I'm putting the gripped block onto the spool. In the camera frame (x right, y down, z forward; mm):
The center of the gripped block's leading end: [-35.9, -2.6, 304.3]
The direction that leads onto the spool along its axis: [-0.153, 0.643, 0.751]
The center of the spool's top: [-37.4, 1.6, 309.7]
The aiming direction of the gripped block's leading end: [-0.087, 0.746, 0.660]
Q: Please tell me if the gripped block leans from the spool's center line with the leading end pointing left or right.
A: Right

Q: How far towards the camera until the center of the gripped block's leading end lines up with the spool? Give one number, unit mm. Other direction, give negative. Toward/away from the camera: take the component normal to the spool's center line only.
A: -0.3

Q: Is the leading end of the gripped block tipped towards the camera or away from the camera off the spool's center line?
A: Towards

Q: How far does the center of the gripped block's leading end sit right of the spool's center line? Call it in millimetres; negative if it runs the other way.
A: 0.4
